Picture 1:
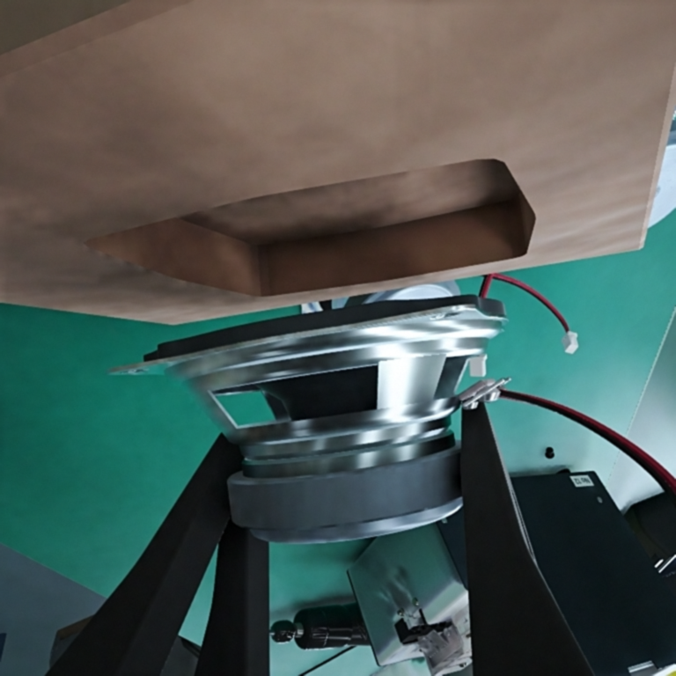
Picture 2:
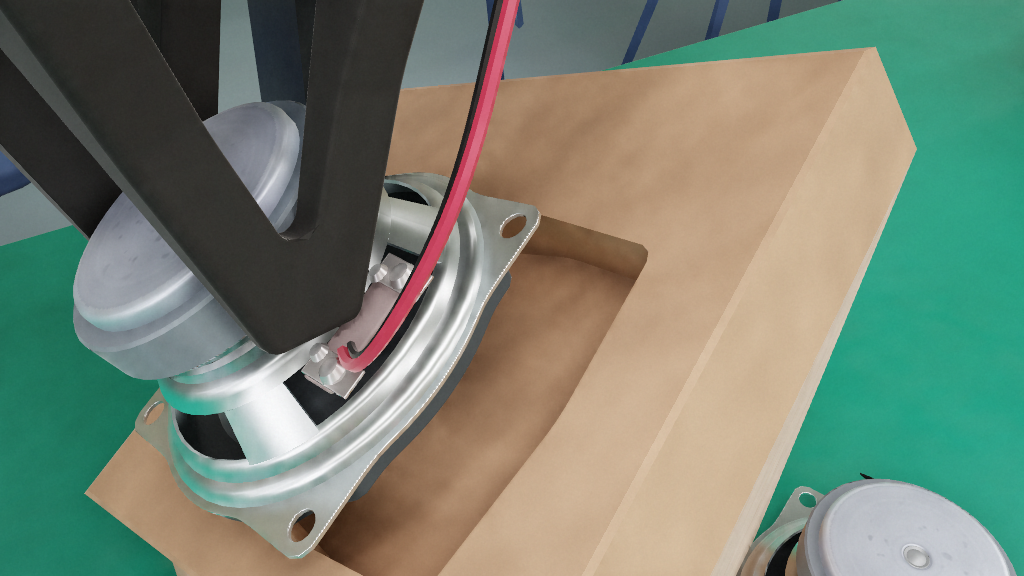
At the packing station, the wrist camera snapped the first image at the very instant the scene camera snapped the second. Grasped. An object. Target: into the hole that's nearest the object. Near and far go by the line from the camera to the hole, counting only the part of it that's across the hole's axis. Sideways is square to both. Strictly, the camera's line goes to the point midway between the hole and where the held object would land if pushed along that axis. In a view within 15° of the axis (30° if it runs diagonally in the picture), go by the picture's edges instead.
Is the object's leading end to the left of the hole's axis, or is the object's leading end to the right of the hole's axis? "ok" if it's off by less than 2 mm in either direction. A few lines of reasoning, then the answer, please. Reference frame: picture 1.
Leading end at [331, 333], hole at [339, 250]
Gap along the axis ≈ 14.5 mm
Pushed straight in, it lands at [324, 260]
Its miss has a component of 15.1 px to the left
Scale that way ≈ 5.19 px/mm
Offset = 15.1 / 5.19 = 2.9 mm
Final answer: left
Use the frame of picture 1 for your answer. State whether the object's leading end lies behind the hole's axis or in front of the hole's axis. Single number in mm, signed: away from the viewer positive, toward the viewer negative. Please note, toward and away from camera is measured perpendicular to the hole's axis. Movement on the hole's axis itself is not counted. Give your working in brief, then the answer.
Picture 1: leading end at [331, 333], hole at [339, 250]
Picture 2: leading end at [332, 337], hole at [421, 365]
Let g be the gap along the axis, d the offset away from picture 1's camera, and s the offset to the right in picture 1
s ≈ -2.9 mm
In picture 1 it looks 15.8 mm out along the axis: 0.97 g + 0.24 d = 15.8
In picture 2 it looks 6.9 mm across the axis (down is positive): 1.0 d + 0.1 s = 6.9
Solving: g = 14.5 mm, d = 7.2 mm
Final answer: 7.2
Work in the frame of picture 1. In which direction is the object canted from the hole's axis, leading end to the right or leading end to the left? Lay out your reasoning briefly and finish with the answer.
Leading end at [331, 333]
50 mm back along its center line: [368, 594]
If it were straight, that would be at [354, 596]
The difference has a component of 14.3 px to the right
At about 5.32 px/mm, that's 14.3 / 5.32 = 2.7 mm
Its rear end leans asin(2.7 / 50) = 3° that way, so its leading end points to the left
Final answer: left
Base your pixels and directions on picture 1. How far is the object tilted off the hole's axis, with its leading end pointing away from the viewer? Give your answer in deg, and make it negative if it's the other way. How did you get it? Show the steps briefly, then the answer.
If it were straight, the object would be seen about 83° from end-on
It's seen about 84° from end-on
Its rear end leans 84 - 83 = 1° away from the viewer, so its leading end points toward the viewer
Final answer: -1
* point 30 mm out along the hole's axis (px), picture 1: [353, 411]
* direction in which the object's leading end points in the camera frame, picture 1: [-0.14, -0.99, 0.10]
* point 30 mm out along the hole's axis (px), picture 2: [307, 256]
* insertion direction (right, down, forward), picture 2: [0.54, 0.61, 0.58]
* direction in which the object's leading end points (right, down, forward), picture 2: [0.52, 0.58, 0.62]
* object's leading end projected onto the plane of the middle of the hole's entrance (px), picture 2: [385, 385]
